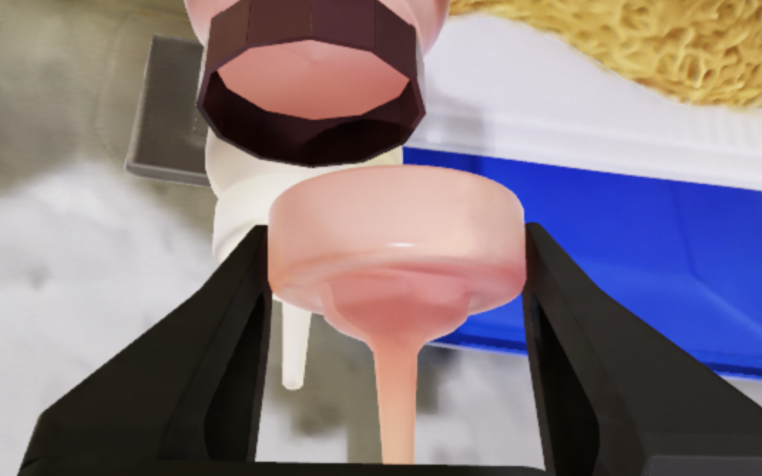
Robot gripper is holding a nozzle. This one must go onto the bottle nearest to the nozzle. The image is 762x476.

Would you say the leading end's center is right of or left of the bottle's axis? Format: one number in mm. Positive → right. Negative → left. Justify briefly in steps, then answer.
Leading end at (394, 214), bottle at (310, 110)
Gap along the axis ≈ 21.3 mm
Pushed straight on, it lands at (393, 131)
Its miss has a component of 82.6 px right
Scale that way ≈ 4.49 px/mm
Offset = 82.6 / 4.49 = 18.4 mm
Answer: 18.4
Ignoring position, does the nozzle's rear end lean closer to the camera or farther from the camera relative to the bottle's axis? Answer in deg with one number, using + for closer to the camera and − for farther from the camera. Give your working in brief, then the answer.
Leading end at (394, 214)
30 mm back along its center line: (396, 356)
If it were straight, that would be at (395, 351)
The difference has a component of 6.9 px farther from the camera
At about 1.65 px/mm, that's 6.9 / 1.65 = 4.2 mm
Its rear end leans asin(4.2 / 30) = 8° that way, so its leading end points closer to the camera
Answer: -8
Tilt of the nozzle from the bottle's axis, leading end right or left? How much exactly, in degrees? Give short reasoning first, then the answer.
Leading end at (394, 214)
30 mm back along its center line: (396, 356)
If it were straight, that would be at (395, 351)
The difference has a component of 1.9 px right
At about 5.08 px/mm, that's 1.9 / 5.08 = 0.4 mm
Its rear end leans asin(0.4 / 30) = 1° that way, so its leading end points left
Answer: 1 degree left
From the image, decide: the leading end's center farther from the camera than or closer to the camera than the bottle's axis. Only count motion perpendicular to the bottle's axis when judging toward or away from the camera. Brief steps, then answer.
Leading end at (394, 214), bottle at (310, 110)
Gap along the axis ≈ 21.3 mm
Pushed straight on, it lands at (393, 131)
Its miss has a component of 19.2 px farther from the camera
Scale that way ≈ 2.53 px/mm
Offset = 19.2 / 2.53 = 7.6 mm
Answer: farther
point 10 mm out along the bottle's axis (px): (309, 149)
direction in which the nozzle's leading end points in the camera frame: [0.02, -0.92, 0.38]
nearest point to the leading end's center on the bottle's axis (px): (306, 195)
